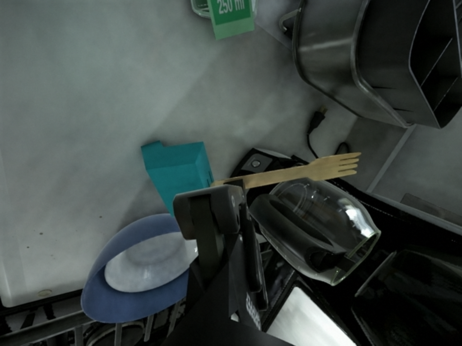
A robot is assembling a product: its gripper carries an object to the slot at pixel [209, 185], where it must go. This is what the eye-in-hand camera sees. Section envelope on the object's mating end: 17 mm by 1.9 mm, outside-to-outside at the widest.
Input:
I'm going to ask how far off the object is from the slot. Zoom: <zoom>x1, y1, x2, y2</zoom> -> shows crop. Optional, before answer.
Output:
<zoom>170, 140, 270, 240</zoom>
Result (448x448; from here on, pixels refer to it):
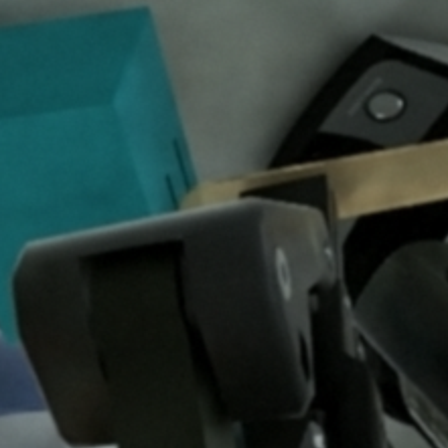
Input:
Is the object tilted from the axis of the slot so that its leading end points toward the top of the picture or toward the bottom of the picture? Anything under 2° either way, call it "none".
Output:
down
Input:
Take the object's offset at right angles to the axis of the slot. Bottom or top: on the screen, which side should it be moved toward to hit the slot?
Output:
top
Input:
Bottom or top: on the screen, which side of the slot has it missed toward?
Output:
bottom
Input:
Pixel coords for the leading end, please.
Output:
[178, 218]
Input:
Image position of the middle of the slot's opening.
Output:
[174, 202]
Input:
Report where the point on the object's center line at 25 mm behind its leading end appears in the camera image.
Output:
[278, 201]
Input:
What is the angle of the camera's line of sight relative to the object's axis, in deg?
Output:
80
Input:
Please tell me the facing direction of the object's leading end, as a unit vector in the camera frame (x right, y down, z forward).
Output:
[-0.98, 0.18, 0.04]
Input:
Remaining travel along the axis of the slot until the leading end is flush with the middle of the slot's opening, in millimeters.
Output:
1.9 mm
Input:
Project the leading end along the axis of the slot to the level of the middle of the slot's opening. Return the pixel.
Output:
[171, 219]
